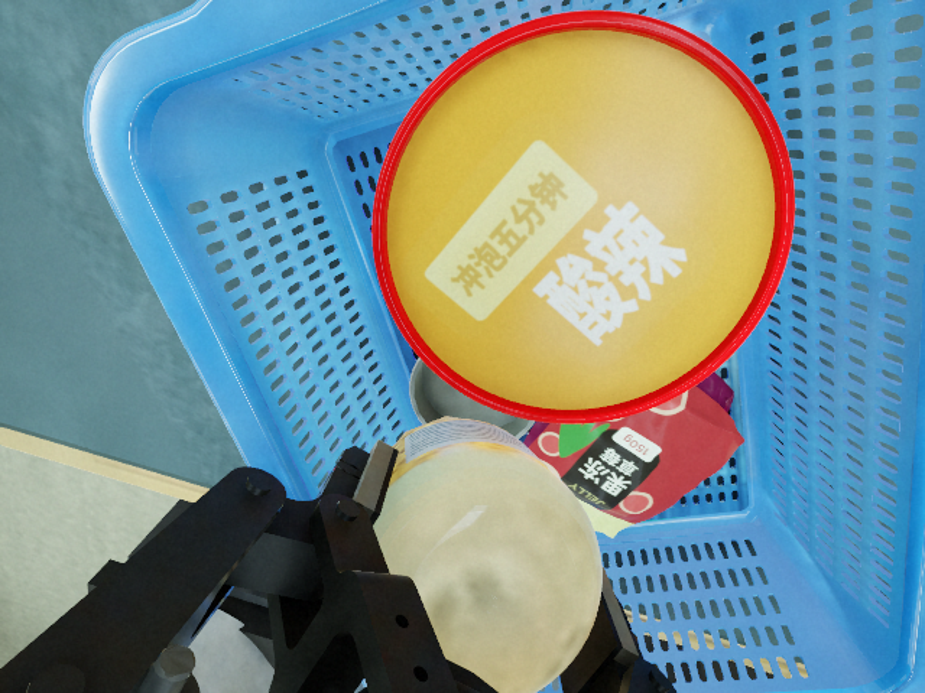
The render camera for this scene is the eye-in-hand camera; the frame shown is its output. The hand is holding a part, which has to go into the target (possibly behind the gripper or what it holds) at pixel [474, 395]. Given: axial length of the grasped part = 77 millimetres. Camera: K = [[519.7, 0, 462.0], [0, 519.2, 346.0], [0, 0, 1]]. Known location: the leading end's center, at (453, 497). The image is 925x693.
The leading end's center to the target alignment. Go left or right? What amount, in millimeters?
Left, 0.3 mm
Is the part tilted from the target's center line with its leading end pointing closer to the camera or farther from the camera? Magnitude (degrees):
Farther, 25°
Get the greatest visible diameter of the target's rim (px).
124 px
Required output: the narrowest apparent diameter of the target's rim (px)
106 px
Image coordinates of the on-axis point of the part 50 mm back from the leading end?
(471, 553)
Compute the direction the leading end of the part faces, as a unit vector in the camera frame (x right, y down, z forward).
[-0.12, -0.04, 0.99]
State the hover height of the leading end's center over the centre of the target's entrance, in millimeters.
78.9 mm
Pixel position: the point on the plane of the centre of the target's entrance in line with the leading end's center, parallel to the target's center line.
(475, 395)
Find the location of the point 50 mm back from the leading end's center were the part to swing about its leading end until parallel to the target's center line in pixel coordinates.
(429, 610)
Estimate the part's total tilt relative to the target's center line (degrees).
26°
